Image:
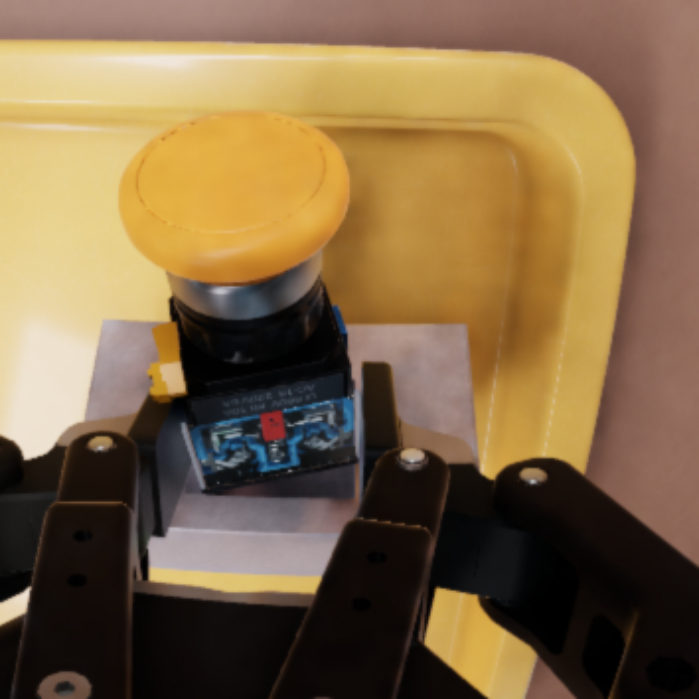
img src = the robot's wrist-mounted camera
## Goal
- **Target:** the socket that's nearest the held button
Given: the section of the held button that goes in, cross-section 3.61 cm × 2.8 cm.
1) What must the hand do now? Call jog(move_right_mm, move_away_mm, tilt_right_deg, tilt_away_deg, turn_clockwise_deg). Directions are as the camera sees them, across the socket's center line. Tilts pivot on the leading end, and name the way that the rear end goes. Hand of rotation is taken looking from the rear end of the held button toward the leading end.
jog(-0.1, -0.3, -1, -11, 14)
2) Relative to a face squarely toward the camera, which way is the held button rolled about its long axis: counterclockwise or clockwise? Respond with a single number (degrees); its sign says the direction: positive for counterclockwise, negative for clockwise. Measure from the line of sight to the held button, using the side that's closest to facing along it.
3
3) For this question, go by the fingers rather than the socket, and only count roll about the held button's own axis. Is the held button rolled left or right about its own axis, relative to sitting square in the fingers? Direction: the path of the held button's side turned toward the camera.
Right
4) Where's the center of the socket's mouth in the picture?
(272, 436)
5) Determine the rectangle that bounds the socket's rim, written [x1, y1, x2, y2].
[184, 376, 355, 498]
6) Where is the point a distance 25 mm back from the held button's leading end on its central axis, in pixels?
(260, 364)
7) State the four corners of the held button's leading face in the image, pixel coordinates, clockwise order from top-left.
(187, 396), (333, 368), (362, 462), (202, 494)
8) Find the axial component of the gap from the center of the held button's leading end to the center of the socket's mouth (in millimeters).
3.6
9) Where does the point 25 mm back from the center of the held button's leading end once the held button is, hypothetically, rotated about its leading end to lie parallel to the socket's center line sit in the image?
(261, 384)
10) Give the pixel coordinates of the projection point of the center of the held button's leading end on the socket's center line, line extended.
(271, 430)
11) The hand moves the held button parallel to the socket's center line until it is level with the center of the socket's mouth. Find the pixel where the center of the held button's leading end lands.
(272, 435)
